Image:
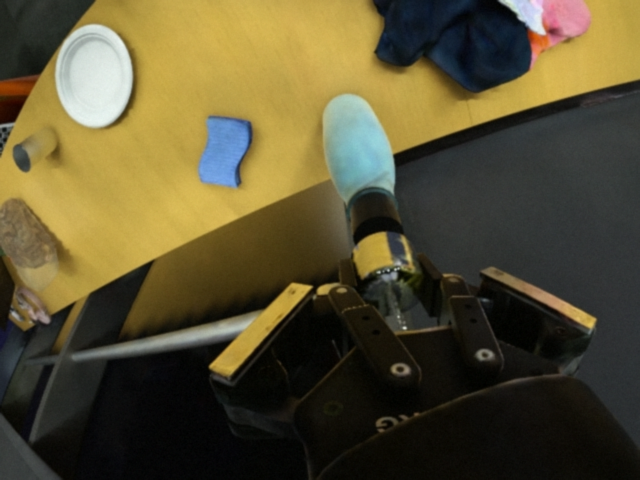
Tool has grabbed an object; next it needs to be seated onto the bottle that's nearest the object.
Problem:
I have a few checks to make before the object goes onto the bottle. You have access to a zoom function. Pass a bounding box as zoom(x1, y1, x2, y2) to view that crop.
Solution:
zoom(280, 180, 450, 350)
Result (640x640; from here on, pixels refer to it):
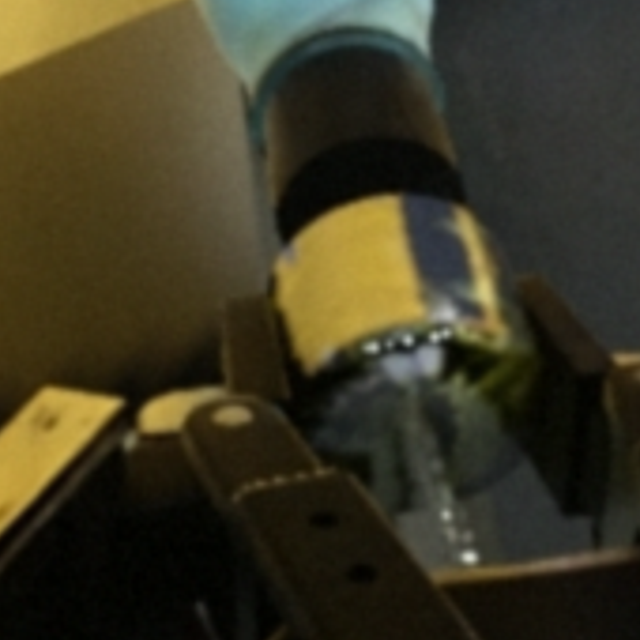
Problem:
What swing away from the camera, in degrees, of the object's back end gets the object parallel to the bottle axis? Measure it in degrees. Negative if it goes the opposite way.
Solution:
4
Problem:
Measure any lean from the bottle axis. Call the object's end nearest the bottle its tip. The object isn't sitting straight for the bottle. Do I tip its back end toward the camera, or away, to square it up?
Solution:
Away
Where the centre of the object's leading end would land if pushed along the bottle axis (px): [368, 205]
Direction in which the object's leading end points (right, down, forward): [0.02, -0.61, 0.79]
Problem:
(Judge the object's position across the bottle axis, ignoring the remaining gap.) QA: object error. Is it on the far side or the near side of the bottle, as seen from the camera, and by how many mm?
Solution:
Near side, 2.0 mm
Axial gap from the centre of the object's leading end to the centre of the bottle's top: 21.3 mm
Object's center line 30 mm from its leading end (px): [417, 436]
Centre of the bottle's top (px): [372, 213]
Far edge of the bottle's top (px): [387, 280]
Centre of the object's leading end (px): [388, 293]
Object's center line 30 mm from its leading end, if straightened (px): [419, 445]
